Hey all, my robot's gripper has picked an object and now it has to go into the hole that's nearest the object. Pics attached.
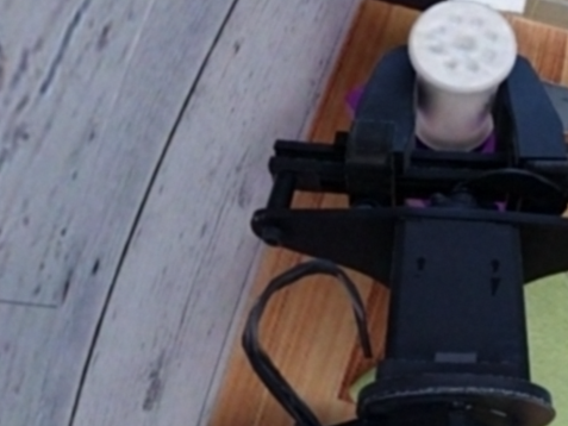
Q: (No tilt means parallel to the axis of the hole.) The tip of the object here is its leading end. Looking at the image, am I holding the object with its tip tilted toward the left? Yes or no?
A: No
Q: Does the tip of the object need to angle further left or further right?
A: Further left
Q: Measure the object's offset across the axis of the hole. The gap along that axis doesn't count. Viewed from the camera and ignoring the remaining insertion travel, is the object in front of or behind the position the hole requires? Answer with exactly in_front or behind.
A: in_front
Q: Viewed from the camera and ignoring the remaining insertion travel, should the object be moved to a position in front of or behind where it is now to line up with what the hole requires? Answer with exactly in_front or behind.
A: behind
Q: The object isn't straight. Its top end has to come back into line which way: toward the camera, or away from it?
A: toward
